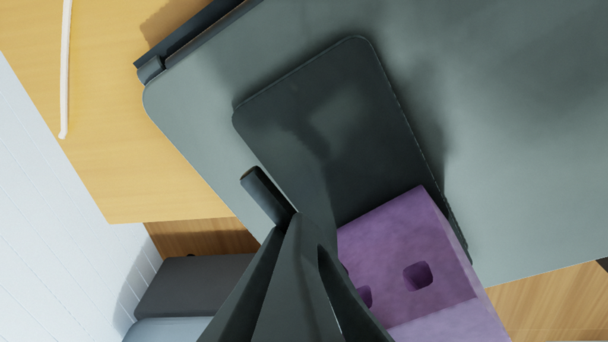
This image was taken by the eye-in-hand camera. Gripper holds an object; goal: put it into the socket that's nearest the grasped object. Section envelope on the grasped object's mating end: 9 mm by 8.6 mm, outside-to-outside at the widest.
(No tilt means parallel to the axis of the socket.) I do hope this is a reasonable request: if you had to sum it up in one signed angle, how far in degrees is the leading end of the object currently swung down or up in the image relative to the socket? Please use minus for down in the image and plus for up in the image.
-5.3°
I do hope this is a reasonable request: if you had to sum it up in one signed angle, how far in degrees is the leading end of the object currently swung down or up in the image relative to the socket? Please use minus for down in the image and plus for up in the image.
-5.3°
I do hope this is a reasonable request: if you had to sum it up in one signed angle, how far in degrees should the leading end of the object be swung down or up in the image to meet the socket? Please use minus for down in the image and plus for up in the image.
+5.3°
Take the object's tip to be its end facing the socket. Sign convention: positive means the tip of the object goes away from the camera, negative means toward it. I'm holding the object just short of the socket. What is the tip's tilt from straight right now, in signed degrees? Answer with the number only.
-7.7
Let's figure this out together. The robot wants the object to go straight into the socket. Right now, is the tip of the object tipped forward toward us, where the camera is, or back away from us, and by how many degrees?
Forward toward us, 7.7 degrees.
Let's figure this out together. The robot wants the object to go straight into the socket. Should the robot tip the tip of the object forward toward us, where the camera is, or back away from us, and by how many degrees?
Back away from us, 7.7 degrees.
